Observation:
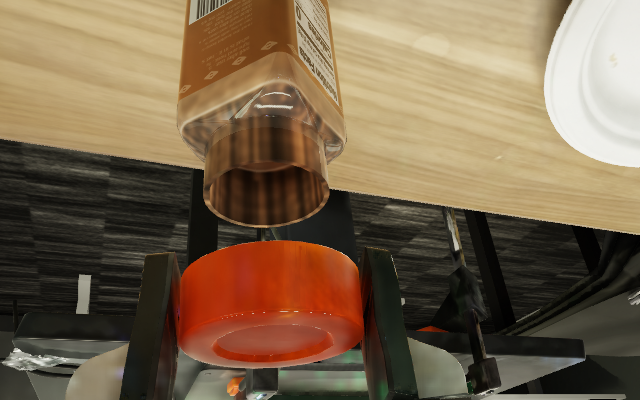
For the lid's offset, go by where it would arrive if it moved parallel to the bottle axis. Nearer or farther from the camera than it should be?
nearer
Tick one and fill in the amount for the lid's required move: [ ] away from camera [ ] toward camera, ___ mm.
Away from camera, 7.8 mm
